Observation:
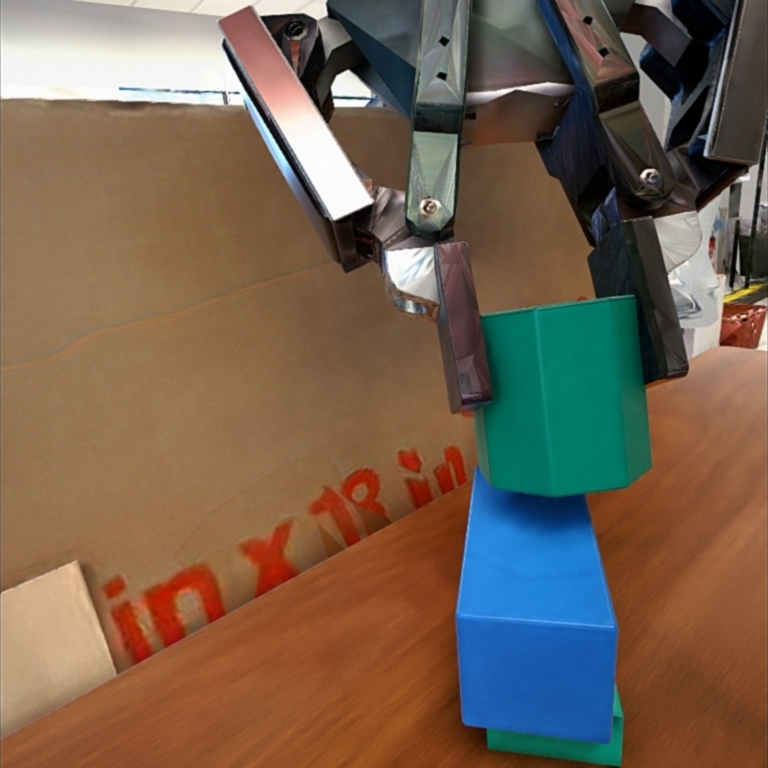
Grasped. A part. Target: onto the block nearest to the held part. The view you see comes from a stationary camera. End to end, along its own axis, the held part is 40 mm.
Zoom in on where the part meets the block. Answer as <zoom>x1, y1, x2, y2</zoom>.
<zoom>298, 210, 768, 680</zoom>
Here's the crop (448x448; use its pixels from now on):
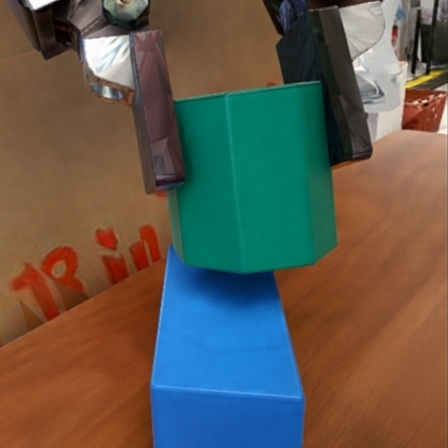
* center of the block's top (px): [220, 301]
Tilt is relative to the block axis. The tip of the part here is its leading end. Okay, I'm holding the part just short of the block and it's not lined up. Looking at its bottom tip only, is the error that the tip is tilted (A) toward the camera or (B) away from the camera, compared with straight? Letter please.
A
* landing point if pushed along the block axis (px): [250, 278]
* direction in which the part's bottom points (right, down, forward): [0.13, 0.99, 0.09]
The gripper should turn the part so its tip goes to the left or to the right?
So the tip goes to the left.
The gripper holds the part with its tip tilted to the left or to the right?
The tip is tilted to the right.
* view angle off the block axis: 55.4 deg
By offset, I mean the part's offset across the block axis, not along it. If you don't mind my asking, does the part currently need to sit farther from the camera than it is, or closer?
closer
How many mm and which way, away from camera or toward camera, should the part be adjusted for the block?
11.3 mm toward the camera.
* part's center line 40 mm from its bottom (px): [235, 93]
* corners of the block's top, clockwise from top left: [167, 241], [268, 243], [307, 400], [148, 386]
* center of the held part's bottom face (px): [250, 248]
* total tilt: 13.6 deg
